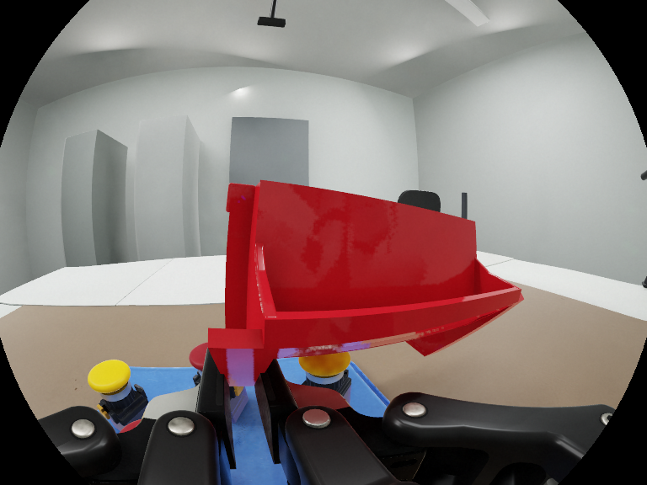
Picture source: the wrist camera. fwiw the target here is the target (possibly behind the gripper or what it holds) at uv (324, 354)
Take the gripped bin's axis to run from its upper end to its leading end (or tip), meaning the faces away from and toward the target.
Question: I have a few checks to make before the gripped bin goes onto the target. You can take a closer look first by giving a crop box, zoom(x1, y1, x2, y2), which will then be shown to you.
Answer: zoom(180, 135, 530, 485)
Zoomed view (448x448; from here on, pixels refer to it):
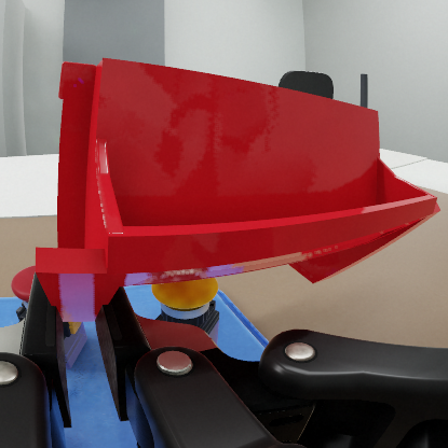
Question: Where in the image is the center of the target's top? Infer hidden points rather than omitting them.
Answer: (184, 281)
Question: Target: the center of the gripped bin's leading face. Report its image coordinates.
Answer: (165, 225)
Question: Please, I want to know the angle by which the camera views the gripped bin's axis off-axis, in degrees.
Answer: 65°
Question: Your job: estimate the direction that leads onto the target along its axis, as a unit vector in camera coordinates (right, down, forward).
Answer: [0.01, 0.99, 0.14]
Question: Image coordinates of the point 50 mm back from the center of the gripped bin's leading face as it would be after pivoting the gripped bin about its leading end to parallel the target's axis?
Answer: (162, 134)
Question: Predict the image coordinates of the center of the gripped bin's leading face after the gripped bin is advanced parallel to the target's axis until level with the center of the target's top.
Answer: (167, 280)
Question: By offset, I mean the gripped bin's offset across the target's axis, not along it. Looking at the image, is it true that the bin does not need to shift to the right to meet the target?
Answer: No
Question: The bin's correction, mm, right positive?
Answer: 10 mm
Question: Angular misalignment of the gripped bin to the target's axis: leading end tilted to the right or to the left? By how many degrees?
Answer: left, 8°
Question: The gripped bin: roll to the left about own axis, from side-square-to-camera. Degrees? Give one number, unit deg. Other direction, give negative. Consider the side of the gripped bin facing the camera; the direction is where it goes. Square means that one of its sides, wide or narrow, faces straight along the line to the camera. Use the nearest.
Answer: -20
